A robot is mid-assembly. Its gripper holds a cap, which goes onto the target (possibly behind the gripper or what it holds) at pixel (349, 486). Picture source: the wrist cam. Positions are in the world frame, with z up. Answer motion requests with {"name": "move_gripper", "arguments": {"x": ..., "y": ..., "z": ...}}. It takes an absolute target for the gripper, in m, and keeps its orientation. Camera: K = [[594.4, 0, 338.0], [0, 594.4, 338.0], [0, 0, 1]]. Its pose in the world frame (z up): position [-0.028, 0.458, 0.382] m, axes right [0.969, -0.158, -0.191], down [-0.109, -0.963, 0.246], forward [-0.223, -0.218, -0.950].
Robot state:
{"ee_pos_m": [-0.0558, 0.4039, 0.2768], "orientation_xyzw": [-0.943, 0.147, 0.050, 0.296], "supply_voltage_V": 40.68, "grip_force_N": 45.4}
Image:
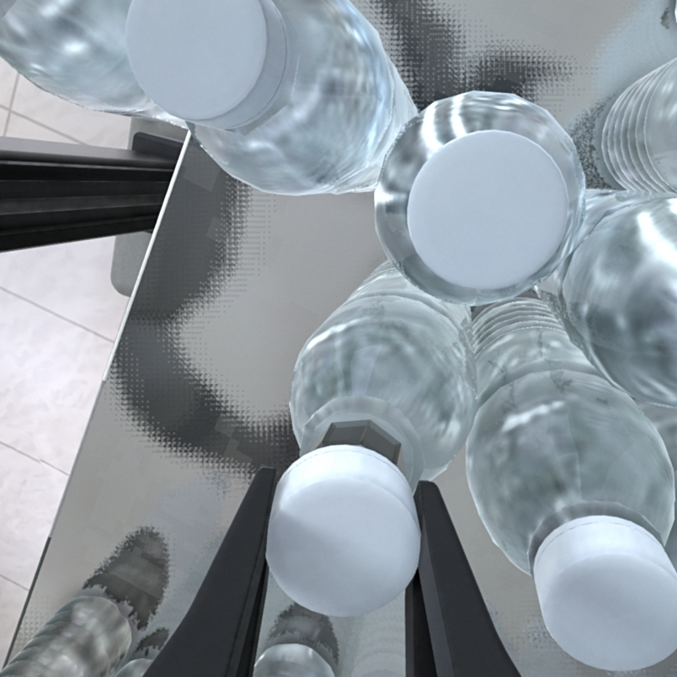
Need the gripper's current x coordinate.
-0.0558
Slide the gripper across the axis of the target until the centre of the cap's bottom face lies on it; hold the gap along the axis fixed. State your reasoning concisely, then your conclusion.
Now at [-0.0558, 0.4039, 0.2768]
Move by [-0.0001, 0.0006, 0.0000]
x: -0.0558 - 0.0001 = -0.0559
y: 0.4039 + 0.0006 = 0.4045
z: 0.2768 + 0.0000 = 0.2768
=> {"name": "move_gripper", "arguments": {"x": -0.0559, "y": 0.4045, "z": 0.2768}}
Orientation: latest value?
[-0.943, 0.147, 0.050, 0.296]
